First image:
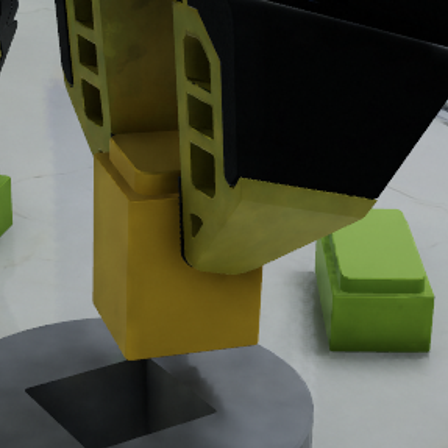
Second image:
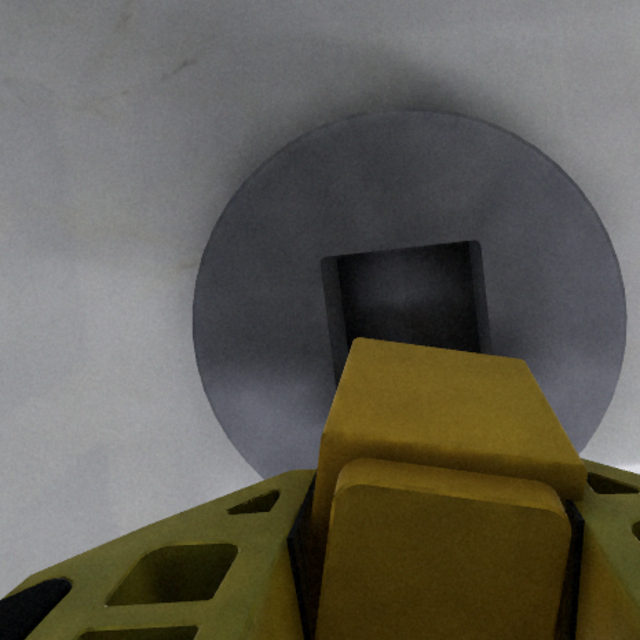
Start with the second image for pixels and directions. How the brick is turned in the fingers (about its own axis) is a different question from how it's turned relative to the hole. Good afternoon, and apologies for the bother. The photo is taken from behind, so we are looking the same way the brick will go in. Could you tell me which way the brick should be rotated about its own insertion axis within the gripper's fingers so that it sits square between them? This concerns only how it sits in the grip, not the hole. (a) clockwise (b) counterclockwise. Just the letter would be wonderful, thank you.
b
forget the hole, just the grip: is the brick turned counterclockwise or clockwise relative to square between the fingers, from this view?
clockwise
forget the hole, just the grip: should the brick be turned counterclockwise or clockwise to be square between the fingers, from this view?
counterclockwise
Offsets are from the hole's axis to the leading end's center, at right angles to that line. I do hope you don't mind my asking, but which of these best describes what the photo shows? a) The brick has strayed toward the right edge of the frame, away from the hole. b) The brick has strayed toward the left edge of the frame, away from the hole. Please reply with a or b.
a
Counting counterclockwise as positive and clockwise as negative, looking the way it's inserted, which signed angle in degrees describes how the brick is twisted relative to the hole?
-14°
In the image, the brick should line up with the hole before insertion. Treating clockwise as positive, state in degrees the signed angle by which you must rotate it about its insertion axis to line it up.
-14°
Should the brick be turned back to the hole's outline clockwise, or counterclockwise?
counterclockwise
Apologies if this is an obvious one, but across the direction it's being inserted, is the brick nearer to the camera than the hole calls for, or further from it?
further
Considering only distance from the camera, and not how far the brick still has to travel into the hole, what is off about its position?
It is too far from the camera
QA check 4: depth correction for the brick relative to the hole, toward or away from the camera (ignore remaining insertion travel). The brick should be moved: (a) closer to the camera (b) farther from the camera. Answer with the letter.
a
